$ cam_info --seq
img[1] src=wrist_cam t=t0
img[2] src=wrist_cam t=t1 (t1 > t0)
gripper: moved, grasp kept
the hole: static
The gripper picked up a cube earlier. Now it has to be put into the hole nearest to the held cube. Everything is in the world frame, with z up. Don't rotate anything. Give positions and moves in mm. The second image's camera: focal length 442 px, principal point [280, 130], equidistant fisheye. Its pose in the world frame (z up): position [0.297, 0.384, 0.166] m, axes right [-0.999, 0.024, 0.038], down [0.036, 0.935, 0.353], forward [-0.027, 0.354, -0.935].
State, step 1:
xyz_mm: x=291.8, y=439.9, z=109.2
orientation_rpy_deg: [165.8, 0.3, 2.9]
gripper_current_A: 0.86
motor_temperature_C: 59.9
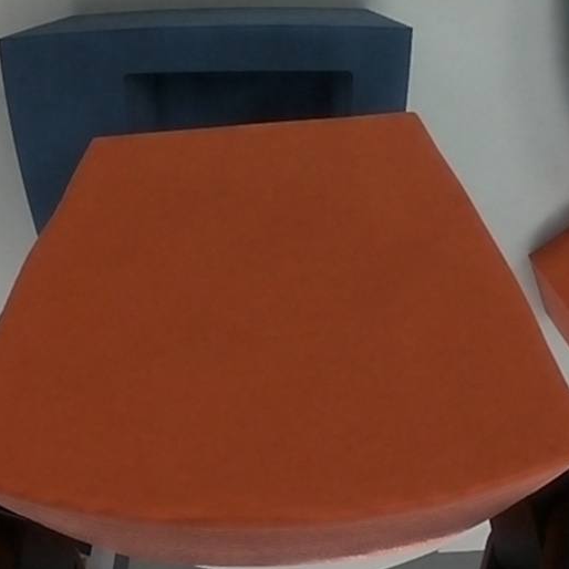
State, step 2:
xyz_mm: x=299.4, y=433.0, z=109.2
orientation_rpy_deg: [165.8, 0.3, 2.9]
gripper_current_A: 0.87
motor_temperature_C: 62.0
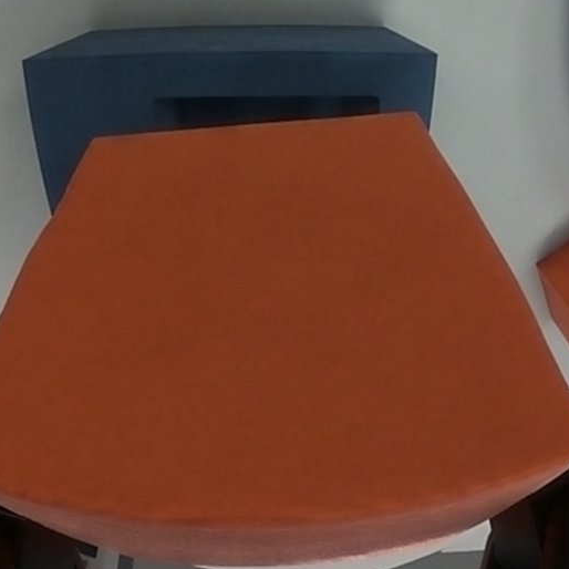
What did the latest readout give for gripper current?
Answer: 0.87 A
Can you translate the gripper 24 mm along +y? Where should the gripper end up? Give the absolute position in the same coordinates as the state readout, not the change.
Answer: x=299.4, y=457.0, z=109.2
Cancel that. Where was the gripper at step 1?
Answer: x=291.8, y=439.9, z=109.2
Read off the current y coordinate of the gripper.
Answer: 433.0
